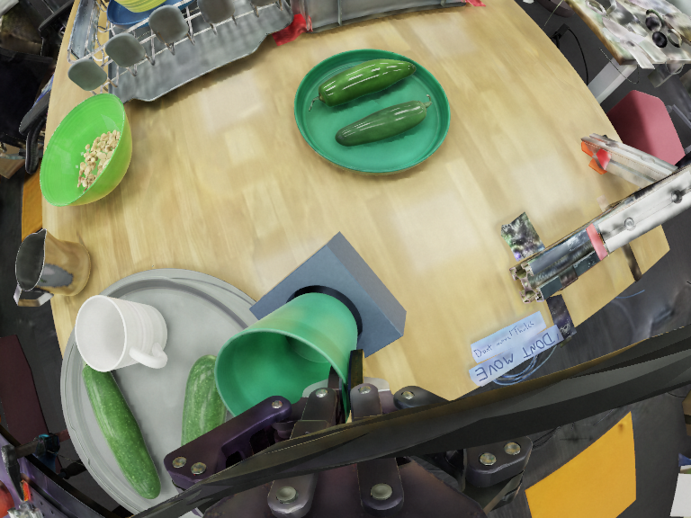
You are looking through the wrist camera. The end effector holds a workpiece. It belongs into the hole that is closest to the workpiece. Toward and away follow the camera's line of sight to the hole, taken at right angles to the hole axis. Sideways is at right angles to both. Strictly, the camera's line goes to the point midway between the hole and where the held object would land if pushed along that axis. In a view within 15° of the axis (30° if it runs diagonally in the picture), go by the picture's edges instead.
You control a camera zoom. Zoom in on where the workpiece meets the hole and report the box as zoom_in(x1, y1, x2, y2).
zoom_in(200, 250, 400, 450)
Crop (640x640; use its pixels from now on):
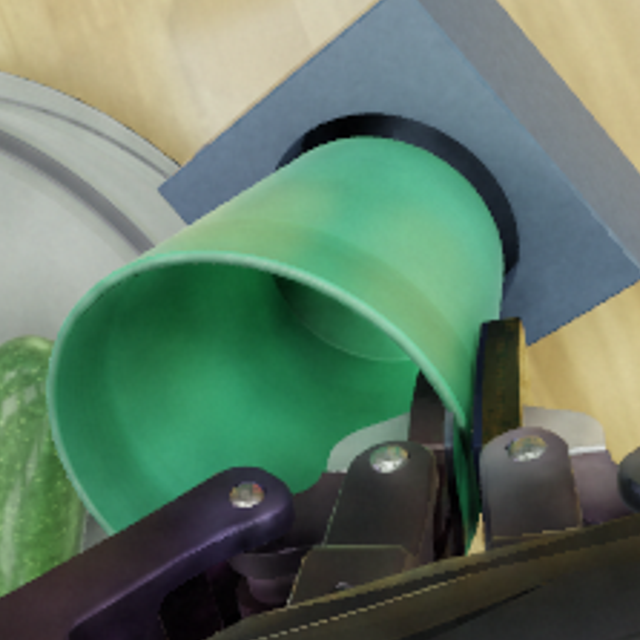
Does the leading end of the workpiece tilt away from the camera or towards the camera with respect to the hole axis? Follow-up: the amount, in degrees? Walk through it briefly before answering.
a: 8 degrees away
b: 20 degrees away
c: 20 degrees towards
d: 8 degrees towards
If it were straight, the workpiece would be seen about 36° from end-on
It's seen about 28° from end-on
Its back end leans 36 - 28 = 8° towards the camera, so its leading end points away from the camera
Answer: a
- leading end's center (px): [379, 254]
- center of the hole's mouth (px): [388, 235]
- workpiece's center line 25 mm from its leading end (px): [349, 302]
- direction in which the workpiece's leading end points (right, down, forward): [0.17, -0.20, 0.96]
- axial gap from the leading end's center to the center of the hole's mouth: 7.8 mm
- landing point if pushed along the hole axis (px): [389, 237]
